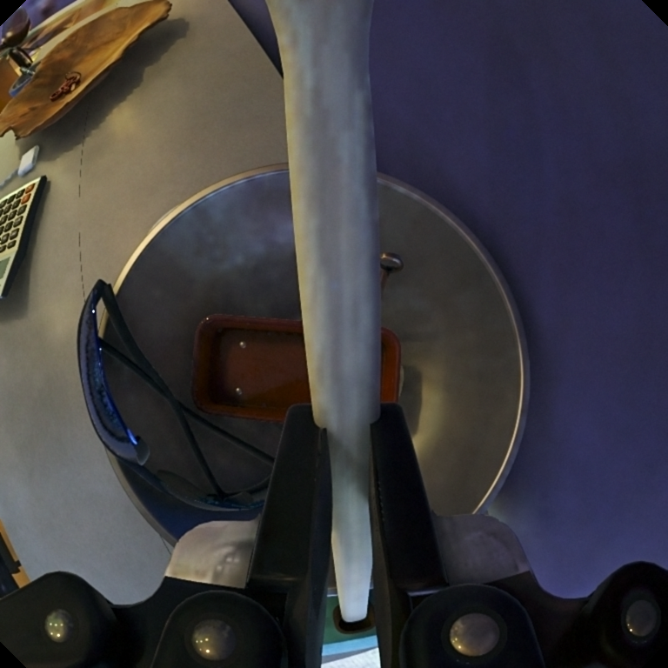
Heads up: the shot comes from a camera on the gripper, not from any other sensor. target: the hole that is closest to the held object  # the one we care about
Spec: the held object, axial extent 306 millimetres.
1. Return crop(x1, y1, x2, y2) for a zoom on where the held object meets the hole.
crop(300, 560, 400, 660)
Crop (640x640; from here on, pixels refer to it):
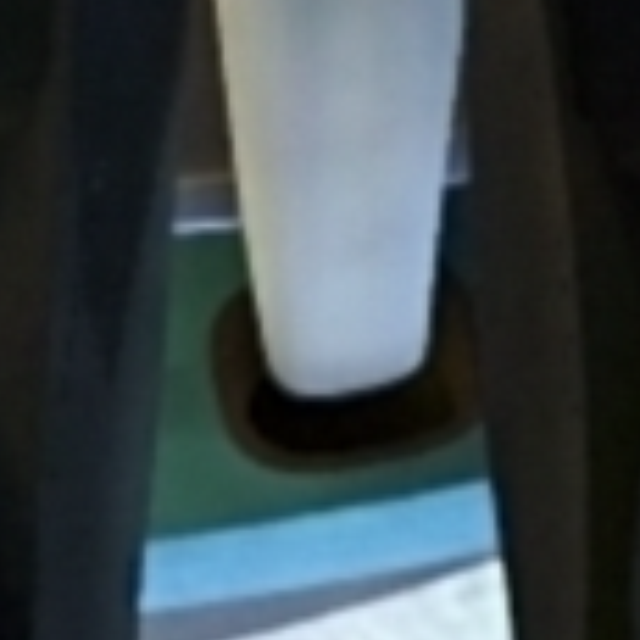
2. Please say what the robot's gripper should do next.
It's lined up and straight, so slide it straight in.
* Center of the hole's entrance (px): (351, 362)
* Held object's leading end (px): (344, 342)
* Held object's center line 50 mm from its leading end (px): (329, 83)
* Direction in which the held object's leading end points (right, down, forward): [0.06, 0.93, 0.36]
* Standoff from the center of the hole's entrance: 0.9 mm
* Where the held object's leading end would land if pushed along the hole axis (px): (344, 345)
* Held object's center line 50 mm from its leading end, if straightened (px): (338, 97)
